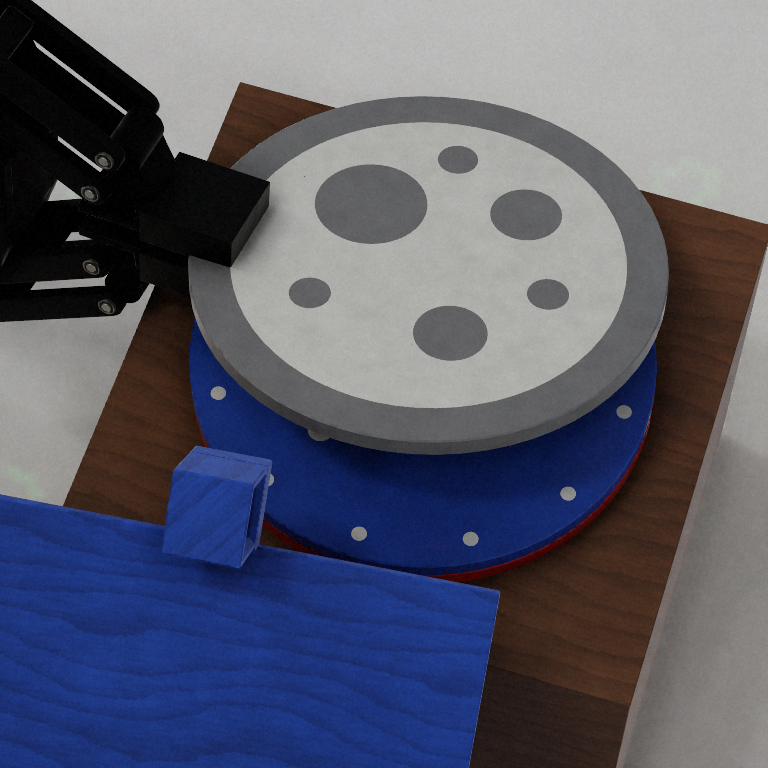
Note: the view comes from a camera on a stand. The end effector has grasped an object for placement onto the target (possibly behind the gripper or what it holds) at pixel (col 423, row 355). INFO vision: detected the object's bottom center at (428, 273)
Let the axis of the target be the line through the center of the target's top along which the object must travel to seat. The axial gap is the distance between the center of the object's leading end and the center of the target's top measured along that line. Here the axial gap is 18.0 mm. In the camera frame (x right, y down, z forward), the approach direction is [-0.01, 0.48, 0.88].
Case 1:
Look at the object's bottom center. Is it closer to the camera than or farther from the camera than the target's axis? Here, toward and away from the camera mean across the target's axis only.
farther

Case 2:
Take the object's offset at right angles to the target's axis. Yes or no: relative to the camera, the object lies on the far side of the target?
Yes

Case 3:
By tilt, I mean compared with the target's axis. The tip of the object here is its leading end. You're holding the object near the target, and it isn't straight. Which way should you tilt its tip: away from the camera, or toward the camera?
away
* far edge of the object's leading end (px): (435, 110)
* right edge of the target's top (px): (658, 365)
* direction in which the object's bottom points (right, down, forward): [-0.01, 0.66, 0.75]
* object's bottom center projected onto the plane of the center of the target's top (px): (425, 320)
